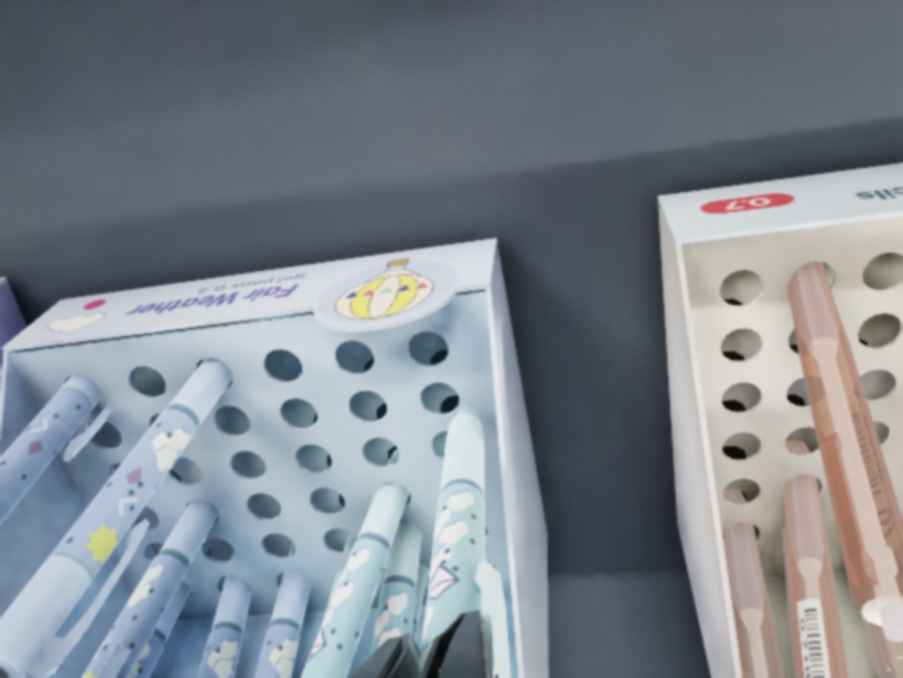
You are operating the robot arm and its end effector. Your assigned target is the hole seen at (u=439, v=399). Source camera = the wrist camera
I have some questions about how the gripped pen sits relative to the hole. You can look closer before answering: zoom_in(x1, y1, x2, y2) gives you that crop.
zoom_in(380, 330, 540, 490)
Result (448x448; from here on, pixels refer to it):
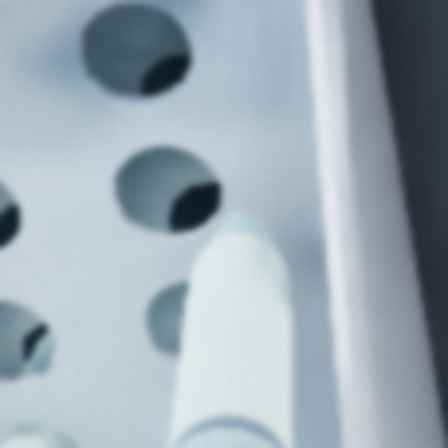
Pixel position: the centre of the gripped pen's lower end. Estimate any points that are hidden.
(243, 217)
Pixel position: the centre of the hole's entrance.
(167, 193)
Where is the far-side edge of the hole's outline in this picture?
(161, 239)
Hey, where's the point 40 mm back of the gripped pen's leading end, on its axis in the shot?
(233, 409)
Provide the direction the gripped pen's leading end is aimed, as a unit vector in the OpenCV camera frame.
[0.04, -0.34, 0.94]
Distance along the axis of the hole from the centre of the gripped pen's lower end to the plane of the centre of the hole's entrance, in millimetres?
3.5 mm
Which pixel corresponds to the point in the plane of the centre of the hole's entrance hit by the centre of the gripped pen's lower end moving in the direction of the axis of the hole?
(245, 199)
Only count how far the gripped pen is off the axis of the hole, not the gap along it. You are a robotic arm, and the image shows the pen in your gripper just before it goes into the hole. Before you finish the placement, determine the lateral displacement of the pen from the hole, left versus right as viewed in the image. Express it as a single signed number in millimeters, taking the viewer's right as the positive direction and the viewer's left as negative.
+8.3 mm
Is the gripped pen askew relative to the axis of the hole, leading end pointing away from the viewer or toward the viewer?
Away
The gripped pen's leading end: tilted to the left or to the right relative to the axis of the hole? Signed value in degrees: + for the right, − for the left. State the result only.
-1
